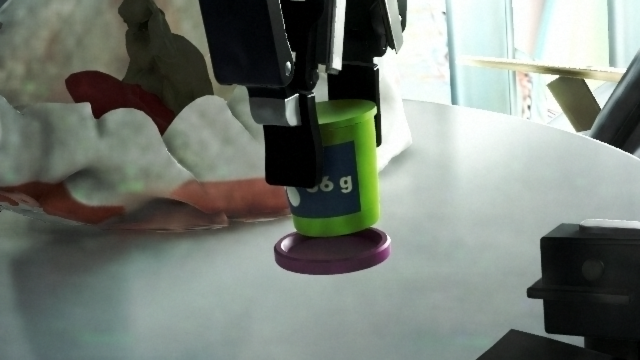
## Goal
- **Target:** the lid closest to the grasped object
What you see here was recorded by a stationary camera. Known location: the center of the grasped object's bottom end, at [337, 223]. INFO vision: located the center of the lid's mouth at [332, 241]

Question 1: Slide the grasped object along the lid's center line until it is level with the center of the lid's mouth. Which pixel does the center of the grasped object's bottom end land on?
[338, 241]
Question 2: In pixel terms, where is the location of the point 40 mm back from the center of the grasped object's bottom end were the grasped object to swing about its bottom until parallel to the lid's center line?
[330, 127]
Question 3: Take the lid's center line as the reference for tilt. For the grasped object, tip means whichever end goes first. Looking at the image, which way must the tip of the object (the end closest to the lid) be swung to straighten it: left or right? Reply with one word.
left
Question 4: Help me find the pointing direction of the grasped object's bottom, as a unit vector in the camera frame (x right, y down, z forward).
[0.14, 0.96, 0.23]
